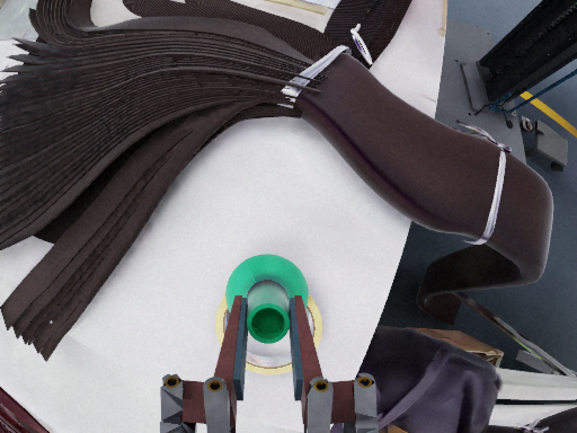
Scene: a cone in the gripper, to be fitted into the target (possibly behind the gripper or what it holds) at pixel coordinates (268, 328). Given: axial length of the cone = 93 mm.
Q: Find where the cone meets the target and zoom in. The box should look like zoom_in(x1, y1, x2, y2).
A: zoom_in(140, 173, 400, 433)
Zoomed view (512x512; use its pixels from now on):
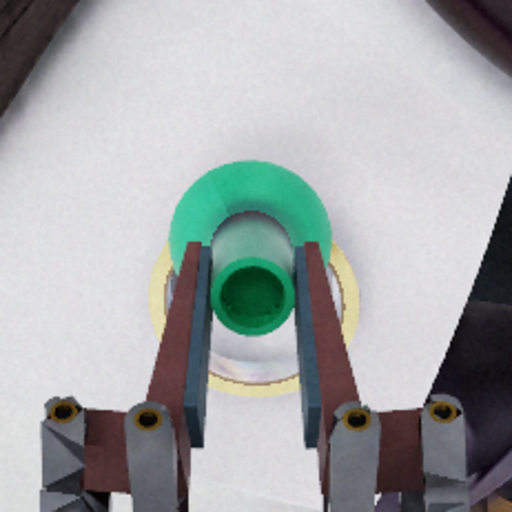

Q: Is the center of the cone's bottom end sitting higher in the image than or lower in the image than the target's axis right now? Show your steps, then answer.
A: Leading end at (250, 240), target at (253, 305)
Gap along the axis ≈ 10.3 mm
Pushed straight in, it lands at (251, 236)
Its miss has a component of 69.1 px up in the image
Scale that way ≈ 2.15 px/mm
Offset = 69.1 / 2.15 = 32.1 mm
Final answer: Higher

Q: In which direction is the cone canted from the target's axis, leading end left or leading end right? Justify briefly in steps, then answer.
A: Leading end at (250, 240)
50 mm back along its center line: (252, 267)
If it were straight, that would be at (242, 267)
The difference has a component of 9.4 px right
At about 2.92 px/mm, that's 9.4 / 2.92 = 3.2 mm
Its rear end leans asin(3.2 / 50) = 4° that way, so its leading end points left
Final answer: Left
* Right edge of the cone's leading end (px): (331, 239)
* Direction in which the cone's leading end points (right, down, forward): [-0.08, 0.07, 0.99]
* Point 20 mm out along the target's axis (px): (251, 319)
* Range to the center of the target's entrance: 27.1 cm
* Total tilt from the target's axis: 4 degrees
